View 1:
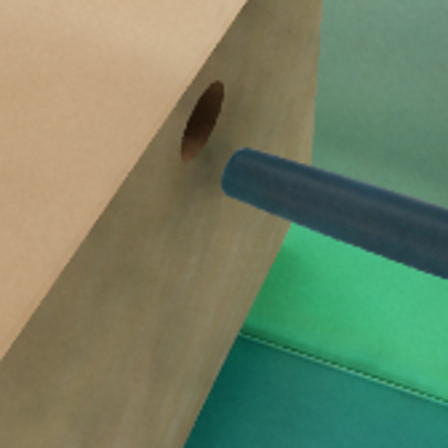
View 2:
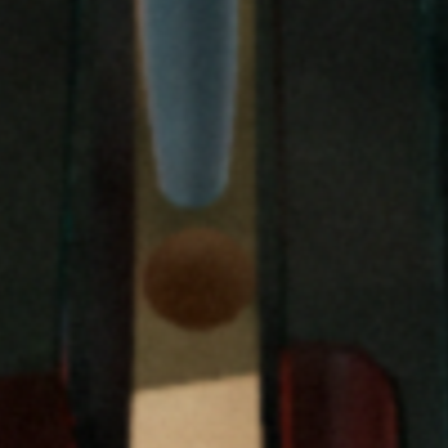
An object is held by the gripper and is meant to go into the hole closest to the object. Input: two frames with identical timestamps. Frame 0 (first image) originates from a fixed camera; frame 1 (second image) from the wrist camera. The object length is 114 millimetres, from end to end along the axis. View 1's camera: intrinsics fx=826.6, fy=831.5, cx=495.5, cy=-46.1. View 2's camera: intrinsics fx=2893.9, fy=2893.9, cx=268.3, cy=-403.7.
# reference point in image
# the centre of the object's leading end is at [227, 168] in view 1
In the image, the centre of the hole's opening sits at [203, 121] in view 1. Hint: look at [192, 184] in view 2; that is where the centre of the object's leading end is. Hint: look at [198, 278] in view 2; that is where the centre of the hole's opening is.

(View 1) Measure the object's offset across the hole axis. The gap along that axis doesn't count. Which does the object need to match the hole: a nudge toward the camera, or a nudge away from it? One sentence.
It needs a nudge toward the camera.
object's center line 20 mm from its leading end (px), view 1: [409, 230]
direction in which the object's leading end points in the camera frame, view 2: [-0.01, 0.63, 0.77]
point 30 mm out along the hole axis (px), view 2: [205, 85]

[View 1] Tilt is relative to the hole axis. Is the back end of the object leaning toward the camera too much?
No

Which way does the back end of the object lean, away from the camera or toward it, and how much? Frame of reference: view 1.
Away from the camera, 2 degrees.

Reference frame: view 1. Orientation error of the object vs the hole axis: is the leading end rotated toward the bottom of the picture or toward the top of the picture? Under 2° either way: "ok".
ok

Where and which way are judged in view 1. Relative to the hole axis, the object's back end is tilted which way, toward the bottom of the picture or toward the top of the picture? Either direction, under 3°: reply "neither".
neither
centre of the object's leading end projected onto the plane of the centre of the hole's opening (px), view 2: [192, 200]

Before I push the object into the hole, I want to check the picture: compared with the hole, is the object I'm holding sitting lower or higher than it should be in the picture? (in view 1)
lower
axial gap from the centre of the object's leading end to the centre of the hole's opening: 2.7 mm
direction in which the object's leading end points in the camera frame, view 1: [-0.95, -0.32, 0.02]
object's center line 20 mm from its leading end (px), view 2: [189, 49]
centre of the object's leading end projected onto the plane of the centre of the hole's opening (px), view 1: [203, 159]
